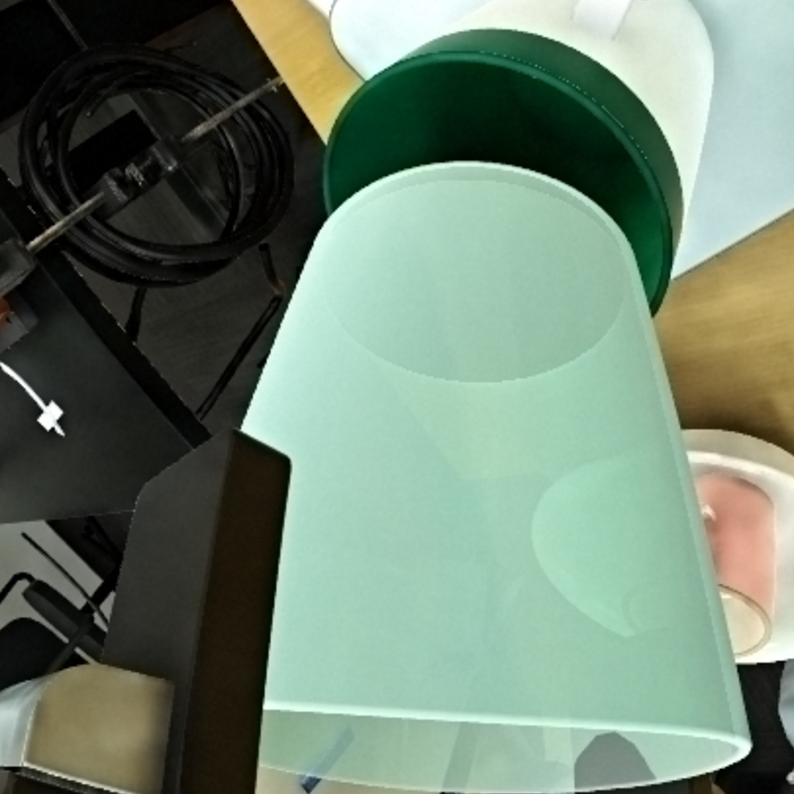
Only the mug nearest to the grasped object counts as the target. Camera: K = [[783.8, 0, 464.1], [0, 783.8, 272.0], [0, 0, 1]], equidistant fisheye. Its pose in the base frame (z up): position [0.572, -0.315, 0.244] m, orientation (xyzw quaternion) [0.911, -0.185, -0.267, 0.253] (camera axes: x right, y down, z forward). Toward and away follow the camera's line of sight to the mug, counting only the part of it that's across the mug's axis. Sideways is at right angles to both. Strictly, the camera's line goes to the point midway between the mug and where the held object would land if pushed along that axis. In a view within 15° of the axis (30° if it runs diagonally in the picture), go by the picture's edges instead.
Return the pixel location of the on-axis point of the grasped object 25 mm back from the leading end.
(466, 399)

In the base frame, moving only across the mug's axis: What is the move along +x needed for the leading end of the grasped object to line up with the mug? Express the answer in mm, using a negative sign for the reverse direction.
-3

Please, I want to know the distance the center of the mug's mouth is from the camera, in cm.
15.4 cm

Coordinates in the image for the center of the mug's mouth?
(484, 232)

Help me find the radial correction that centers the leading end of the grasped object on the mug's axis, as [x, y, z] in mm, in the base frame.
[-3.3, 2.4, 0.0]

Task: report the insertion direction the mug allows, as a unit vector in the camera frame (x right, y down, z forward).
[0.39, -0.56, 0.73]

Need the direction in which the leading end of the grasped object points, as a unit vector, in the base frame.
[-0.21, 0.32, -0.92]

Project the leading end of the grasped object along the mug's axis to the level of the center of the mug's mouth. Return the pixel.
(503, 238)

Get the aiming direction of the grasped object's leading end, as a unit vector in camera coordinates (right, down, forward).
[0.04, -0.73, 0.68]

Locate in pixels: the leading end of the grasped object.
(472, 284)

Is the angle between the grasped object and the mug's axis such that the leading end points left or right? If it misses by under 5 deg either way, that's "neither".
Left

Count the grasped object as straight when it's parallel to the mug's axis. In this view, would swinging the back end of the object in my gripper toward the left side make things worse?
No
